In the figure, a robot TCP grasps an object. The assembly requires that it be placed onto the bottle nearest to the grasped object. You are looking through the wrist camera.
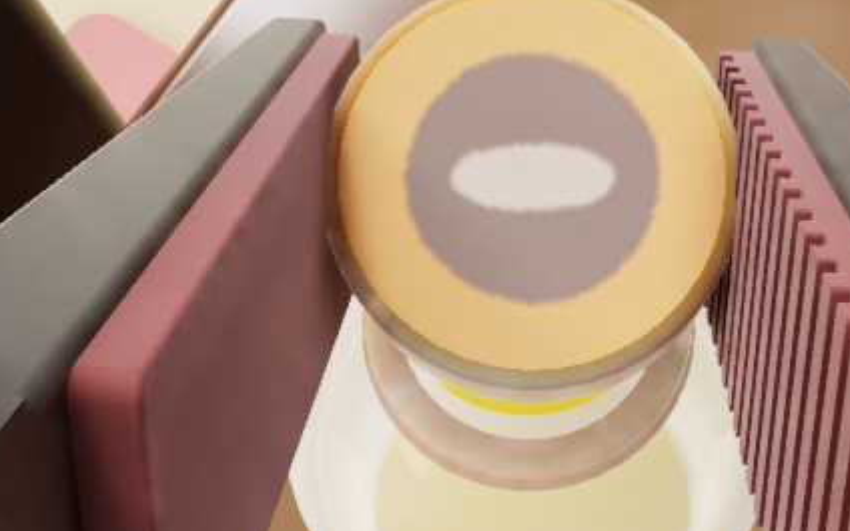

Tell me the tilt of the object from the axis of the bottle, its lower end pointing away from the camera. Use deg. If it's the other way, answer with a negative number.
9

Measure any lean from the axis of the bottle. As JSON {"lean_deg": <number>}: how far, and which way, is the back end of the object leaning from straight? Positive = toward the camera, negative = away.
{"lean_deg": 9}

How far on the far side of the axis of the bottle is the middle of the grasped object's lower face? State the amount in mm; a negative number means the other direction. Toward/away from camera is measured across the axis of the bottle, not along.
1.9

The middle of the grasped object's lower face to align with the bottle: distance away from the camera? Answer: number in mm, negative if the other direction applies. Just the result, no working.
-1.9
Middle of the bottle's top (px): x=529, y=312
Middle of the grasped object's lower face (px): x=533, y=212
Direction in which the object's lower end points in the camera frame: [-0.04, 0.09, 1.00]
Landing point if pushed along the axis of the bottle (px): x=533, y=294
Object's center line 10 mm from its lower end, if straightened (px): x=533, y=168
